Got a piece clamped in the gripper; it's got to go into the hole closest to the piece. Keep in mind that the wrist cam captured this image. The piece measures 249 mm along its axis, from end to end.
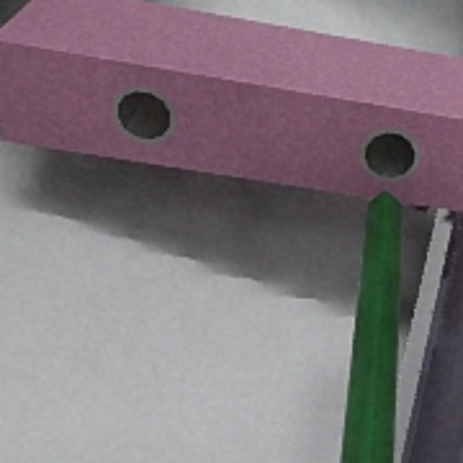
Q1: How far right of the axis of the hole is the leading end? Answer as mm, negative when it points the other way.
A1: -0.6
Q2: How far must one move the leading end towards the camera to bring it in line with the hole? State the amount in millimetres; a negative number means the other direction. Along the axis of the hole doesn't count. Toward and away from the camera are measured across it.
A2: 3.0
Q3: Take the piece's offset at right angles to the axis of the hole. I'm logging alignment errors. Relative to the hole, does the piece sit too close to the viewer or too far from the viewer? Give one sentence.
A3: It sits too far from the viewer.
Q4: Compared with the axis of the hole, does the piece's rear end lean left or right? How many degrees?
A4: left, 0.7°
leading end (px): (385, 195)
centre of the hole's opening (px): (389, 155)
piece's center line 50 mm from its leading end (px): (377, 316)
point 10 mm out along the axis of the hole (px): (389, 173)
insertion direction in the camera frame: [-0.03, -0.56, 0.83]
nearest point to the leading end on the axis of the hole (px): (388, 185)
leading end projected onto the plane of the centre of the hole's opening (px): (387, 165)
